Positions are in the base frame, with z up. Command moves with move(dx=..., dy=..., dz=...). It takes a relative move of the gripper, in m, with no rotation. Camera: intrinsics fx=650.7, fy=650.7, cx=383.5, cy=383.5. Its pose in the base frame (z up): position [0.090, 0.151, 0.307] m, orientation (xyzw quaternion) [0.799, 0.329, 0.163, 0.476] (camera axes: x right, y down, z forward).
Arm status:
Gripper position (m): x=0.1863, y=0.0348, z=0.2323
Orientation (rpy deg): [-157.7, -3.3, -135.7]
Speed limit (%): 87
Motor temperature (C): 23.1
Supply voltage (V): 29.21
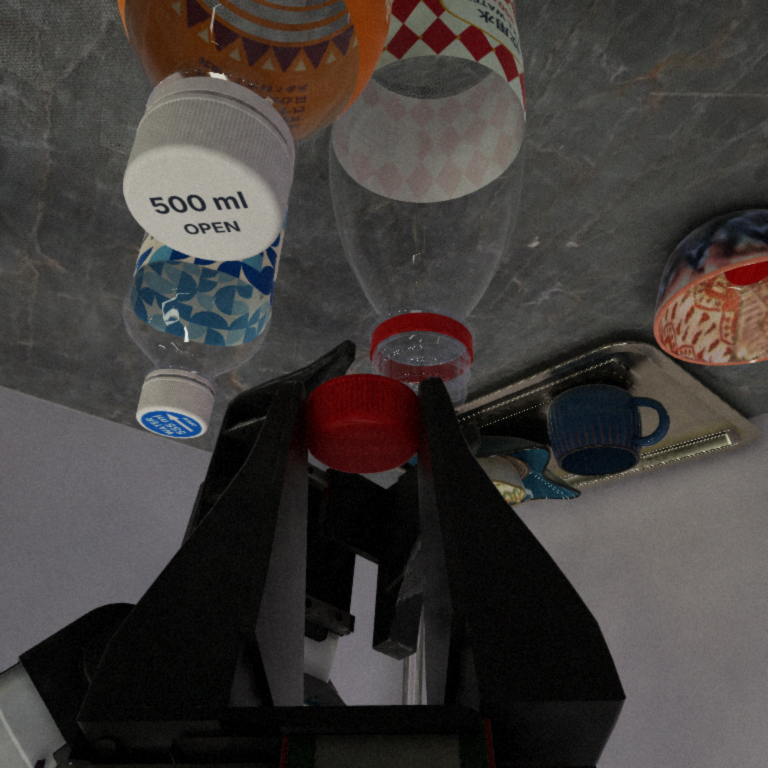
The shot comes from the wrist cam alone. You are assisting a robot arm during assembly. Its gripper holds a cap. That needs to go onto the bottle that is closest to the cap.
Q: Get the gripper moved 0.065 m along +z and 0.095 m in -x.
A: move(dx=-0.0950, dy=0.0000, dz=0.0650)

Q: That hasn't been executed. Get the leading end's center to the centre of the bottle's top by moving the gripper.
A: move(dx=0.0130, dy=0.0072, dz=-0.0056)

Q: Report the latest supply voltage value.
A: 29.21 V
